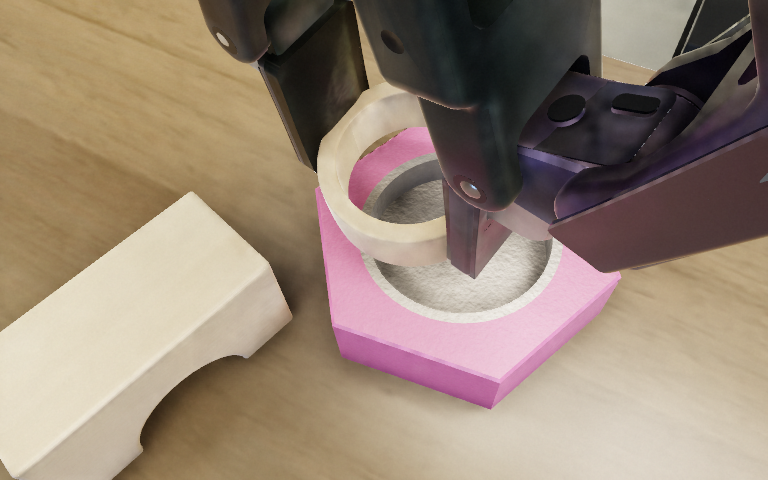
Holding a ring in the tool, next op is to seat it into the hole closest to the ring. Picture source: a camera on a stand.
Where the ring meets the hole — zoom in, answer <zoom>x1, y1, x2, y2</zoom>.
<zoom>280, 10, 700, 430</zoom>
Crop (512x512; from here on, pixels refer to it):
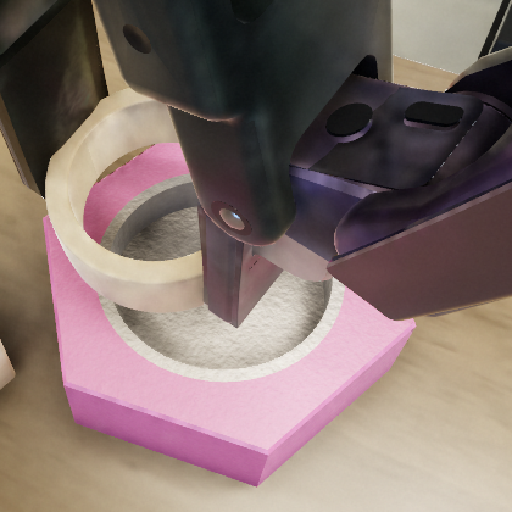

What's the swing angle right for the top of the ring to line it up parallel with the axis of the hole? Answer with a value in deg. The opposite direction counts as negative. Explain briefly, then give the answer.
Lower end at [165, 215]
10 mm back along its center line: [160, 189]
If it were straight, that would be at [164, 182]
The difference has a component of 4.1 px left
At about 5.48 px/mm, that's 4.1 / 5.48 = 0.7 mm
Its top leans asin(0.7 / 10) = 4° that way, so its lower end points right
=> 4

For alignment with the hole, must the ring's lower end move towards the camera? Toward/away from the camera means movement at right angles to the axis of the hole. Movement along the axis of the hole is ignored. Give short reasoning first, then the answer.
Lower end at [165, 215], hole at [218, 267]
Gap along the axis ≈ 5.2 mm
Pushed straight in, it lands at [165, 230]
Its miss has a component of 34.7 px away from the camera
Scale that way ≈ 4.23 px/mm
Offset = 34.7 / 4.23 = 8.2 mm
=> yes

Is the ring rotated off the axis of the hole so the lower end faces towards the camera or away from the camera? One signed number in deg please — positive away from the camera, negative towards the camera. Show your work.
If it were straight, the ring would be seen about 36° from end-on
It's seen about 28° from end-on
Its top leans 36 - 28 = 8° towards the camera, so its lower end points away from the camera
=> 8
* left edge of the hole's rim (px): [107, 262]
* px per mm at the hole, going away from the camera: 4.4
